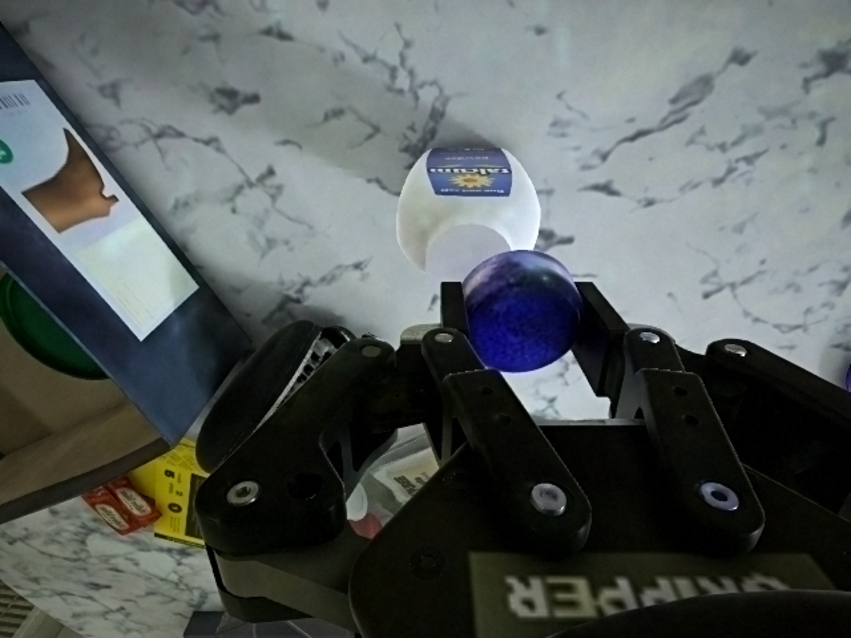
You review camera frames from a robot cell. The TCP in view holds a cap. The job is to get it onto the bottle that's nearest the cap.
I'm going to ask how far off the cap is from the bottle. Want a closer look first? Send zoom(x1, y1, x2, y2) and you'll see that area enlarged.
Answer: zoom(340, 160, 600, 420)
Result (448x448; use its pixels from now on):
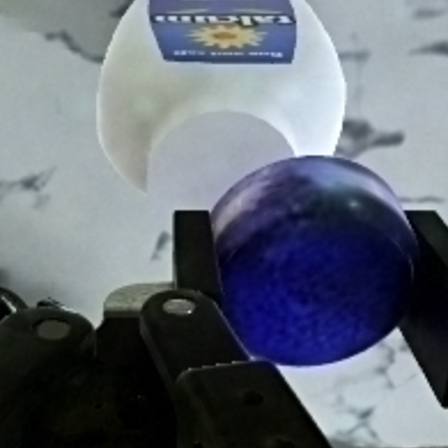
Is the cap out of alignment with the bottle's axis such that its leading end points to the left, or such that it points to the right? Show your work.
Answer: Leading end at (301, 244)
10 mm back along its center line: (309, 273)
If it were straight, that would be at (306, 268)
The difference has a component of 2.7 px to the right
At about 5.45 px/mm, that's 2.7 / 5.45 = 0.5 mm
Its tail end leans asin(0.5 / 10) = 3° that way, so its leading end points to the left
Answer: left
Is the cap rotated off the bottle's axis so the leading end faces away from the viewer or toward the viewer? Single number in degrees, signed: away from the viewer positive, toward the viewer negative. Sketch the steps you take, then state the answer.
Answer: If it were straight, the cap would be seen about 28° from end-on
It's seen about 36° from end-on
Its tail end leans 36 - 28 = 8° away from the viewer, so its leading end points toward the viewer
Answer: -8
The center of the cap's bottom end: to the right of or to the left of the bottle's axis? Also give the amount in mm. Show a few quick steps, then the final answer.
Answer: Leading end at (301, 244), bottle at (222, 183)
Gap along the axis ≈ 36.4 mm
Pushed straight on, it lands at (286, 171)
Its miss has a component of 65.3 px to the right
Scale that way ≈ 4.29 px/mm
Offset = 65.3 / 4.29 = 15.2 mm
Answer: right, 15.2 mm
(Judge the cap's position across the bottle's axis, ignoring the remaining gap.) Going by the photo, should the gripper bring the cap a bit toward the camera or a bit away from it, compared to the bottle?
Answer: A bit away from the camera, 0.9 mm.
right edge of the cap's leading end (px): (405, 228)
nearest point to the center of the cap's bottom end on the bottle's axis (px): (224, 257)
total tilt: 8°
